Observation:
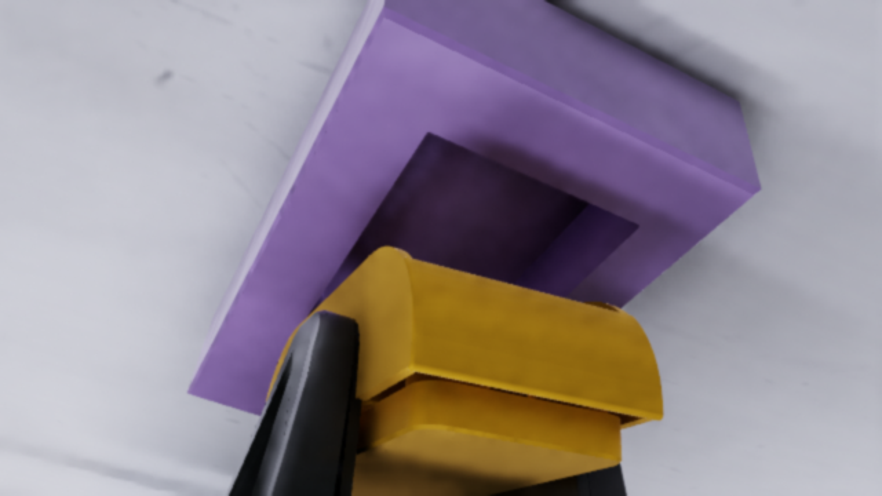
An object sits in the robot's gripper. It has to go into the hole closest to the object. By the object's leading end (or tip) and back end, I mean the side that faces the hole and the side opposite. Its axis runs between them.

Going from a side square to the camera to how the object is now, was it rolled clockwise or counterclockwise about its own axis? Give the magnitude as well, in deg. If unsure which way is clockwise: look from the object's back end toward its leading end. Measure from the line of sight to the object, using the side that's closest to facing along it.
clockwise, 24°

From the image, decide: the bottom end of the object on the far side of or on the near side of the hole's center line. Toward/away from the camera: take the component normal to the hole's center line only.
near side

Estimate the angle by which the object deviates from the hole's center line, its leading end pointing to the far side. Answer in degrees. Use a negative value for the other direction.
-16

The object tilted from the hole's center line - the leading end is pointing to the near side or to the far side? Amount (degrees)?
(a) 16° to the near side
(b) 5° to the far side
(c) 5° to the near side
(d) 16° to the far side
a

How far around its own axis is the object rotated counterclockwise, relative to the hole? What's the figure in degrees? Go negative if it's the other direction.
-1

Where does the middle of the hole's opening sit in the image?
x=433, y=304

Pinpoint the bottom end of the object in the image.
x=431, y=316

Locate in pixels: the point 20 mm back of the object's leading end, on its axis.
x=421, y=450

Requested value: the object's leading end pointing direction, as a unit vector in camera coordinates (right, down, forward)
[0.06, -0.90, 0.43]

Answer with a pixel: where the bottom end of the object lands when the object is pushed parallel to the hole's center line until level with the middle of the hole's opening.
x=435, y=277

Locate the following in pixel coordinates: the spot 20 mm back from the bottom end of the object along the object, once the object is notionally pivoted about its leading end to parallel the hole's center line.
x=416, y=436
